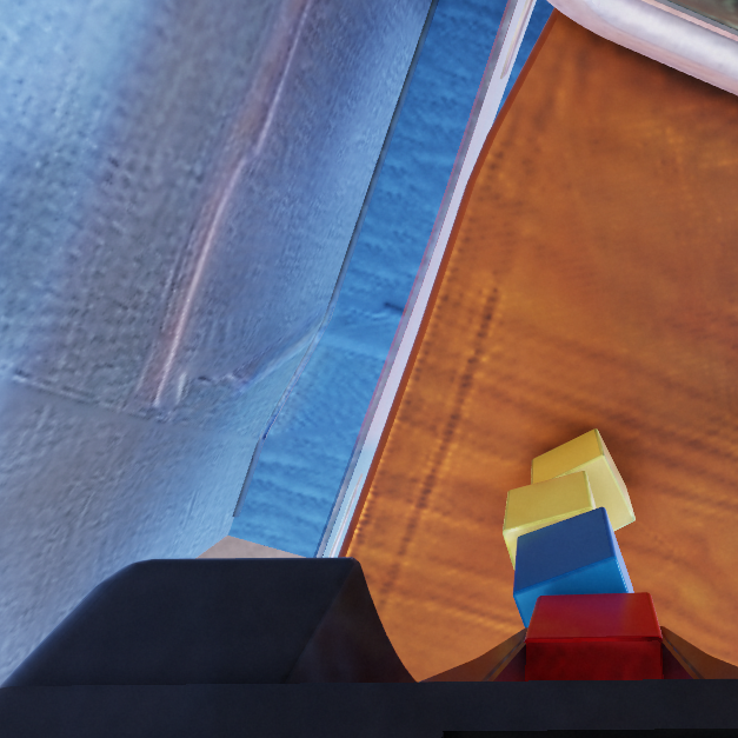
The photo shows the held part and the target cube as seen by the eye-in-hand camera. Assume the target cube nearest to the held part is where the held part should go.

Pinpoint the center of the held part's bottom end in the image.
(594, 653)
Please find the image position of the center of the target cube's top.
(581, 622)
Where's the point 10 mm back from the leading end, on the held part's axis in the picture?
(594, 672)
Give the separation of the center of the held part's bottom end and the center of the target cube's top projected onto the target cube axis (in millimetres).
7
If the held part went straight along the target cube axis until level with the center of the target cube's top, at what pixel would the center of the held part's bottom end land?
(592, 635)
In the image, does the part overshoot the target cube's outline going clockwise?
Yes.
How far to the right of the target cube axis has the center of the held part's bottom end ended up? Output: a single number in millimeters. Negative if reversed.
3
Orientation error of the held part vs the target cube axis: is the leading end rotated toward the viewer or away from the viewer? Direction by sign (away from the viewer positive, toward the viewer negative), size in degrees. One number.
16.3
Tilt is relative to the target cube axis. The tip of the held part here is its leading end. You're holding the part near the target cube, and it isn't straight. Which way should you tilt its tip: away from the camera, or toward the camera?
toward
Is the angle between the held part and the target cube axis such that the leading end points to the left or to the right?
Right
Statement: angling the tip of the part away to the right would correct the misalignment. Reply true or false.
false
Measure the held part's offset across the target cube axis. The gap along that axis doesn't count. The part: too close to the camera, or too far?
Too far
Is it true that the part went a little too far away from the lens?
Yes
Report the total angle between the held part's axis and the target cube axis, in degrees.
16.6
